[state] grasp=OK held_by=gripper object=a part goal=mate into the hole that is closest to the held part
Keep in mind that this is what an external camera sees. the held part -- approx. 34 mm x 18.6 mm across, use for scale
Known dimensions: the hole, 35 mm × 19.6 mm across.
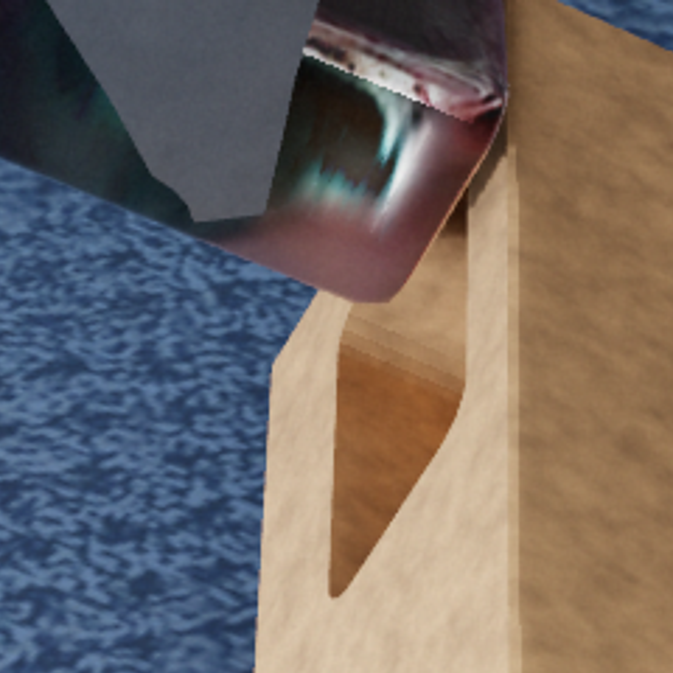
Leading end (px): [444, 104]
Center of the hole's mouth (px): [399, 363]
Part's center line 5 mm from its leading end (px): [380, 77]
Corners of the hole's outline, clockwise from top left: [468, 116], [466, 407], [327, 620], [339, 323]
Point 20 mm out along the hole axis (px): [134, 250]
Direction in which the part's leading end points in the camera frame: [0.92, 0.35, 0.19]
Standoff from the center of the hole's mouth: 1.3 mm
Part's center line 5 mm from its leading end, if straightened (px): [380, 76]
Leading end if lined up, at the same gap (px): [382, 355]
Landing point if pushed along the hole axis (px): [461, 111]
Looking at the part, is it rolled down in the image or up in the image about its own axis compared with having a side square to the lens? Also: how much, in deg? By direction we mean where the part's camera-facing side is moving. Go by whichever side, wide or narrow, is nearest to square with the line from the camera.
Down, 27.2 degrees
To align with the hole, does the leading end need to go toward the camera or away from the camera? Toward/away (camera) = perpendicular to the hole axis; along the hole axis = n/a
Toward
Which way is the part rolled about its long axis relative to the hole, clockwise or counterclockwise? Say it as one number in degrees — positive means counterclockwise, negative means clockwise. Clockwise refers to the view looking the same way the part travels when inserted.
2.0
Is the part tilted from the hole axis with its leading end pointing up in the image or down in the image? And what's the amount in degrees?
Up, 0.9 degrees
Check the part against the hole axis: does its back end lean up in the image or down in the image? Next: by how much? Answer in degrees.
Down, 0.9 degrees
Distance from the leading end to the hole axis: 21.5 mm
